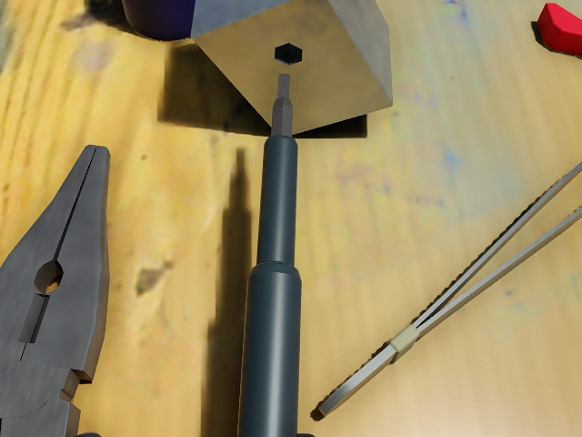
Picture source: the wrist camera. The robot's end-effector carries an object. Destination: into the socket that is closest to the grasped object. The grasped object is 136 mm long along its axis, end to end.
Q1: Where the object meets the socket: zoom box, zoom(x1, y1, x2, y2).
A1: zoom(200, 10, 380, 190)
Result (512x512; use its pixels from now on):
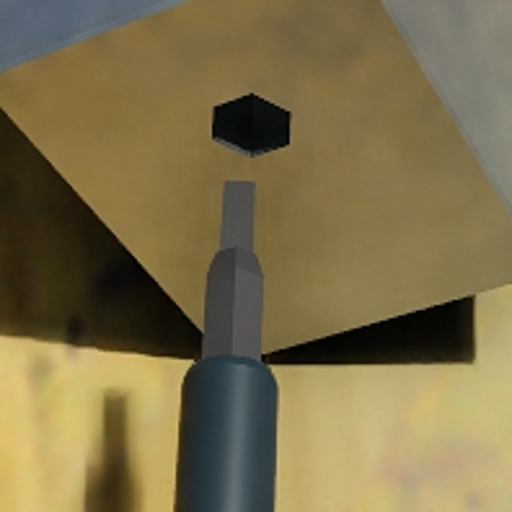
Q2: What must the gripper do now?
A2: Swing the object's back end 4° toward the camera, pivoting on its leading end. Then slide it straight in.
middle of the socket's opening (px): [251, 126]
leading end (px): [239, 182]
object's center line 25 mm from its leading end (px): [226, 466]
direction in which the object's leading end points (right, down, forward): [0.03, -0.91, 0.41]
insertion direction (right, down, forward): [0.03, -0.88, 0.48]
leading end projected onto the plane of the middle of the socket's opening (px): [242, 123]
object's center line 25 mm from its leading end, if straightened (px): [226, 453]
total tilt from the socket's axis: 4°
